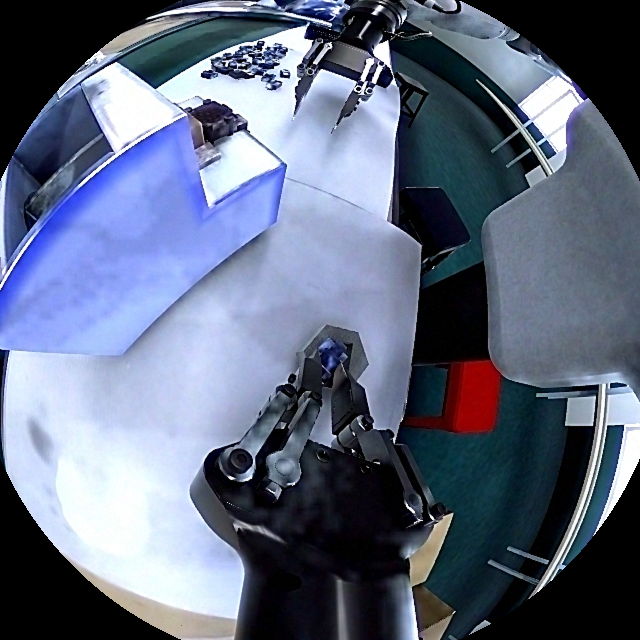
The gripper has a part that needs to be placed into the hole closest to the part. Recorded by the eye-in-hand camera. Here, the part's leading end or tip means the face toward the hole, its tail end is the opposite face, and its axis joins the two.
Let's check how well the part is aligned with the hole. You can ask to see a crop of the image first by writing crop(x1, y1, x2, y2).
crop(270, 310, 370, 410)
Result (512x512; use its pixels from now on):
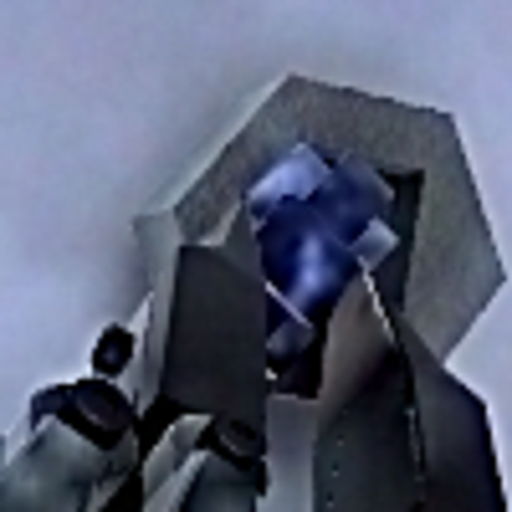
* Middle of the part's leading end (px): (270, 262)
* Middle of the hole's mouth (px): (349, 246)
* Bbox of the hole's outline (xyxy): [268, 141, 424, 349]
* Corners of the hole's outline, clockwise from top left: (301, 141), (424, 170), (396, 349), (268, 326)
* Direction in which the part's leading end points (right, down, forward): [-0.32, 0.20, 0.93]
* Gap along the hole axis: 0.4 mm
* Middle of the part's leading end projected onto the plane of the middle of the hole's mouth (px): (269, 262)
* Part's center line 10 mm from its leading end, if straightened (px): (294, 260)
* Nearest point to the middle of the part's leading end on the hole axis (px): (350, 246)
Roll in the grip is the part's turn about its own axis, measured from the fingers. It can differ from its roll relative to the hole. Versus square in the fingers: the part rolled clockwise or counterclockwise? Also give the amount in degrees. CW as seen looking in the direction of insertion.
17 degrees clockwise
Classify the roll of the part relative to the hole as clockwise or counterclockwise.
Clockwise
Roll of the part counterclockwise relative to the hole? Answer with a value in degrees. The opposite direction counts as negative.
-33
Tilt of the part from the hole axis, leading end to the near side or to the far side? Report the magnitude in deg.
1 degree to the near side
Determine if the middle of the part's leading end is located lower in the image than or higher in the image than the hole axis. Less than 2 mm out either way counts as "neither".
neither
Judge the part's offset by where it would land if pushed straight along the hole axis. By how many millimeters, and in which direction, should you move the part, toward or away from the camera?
12.4 mm away from the camera
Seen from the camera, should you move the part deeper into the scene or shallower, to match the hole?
Deeper
